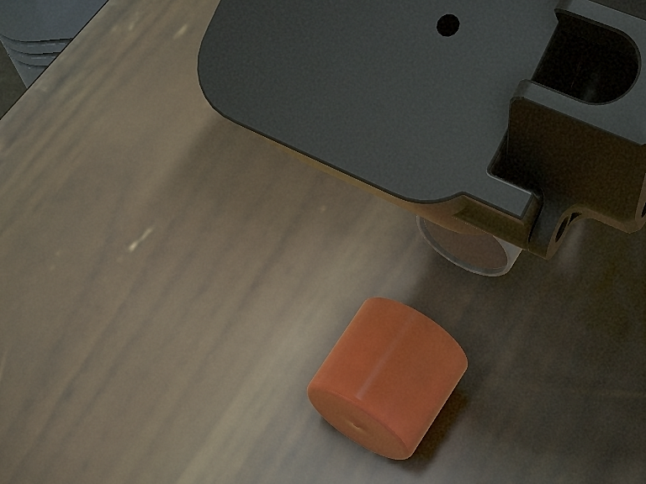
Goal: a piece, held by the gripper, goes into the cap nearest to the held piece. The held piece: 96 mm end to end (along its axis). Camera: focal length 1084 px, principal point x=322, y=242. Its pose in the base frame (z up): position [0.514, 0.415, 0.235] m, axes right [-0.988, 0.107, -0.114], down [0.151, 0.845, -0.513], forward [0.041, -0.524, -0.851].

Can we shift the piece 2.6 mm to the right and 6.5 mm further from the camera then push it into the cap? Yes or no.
Yes. It's already straight, so go ahead.

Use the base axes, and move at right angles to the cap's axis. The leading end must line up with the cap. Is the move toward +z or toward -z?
-z

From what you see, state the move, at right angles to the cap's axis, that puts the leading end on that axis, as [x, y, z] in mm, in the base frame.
[-0.5, 0.4, -6.9]

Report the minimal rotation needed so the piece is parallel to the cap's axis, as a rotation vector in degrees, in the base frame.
[0, 0, -1]

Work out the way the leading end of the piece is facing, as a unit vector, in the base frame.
[0.63, 0.78, 0.00]
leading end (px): x=462, y=242
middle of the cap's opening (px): x=414, y=335
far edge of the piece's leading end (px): x=450, y=261
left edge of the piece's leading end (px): x=417, y=213
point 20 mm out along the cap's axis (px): x=458, y=268
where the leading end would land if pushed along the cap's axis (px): x=410, y=320
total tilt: 1 deg
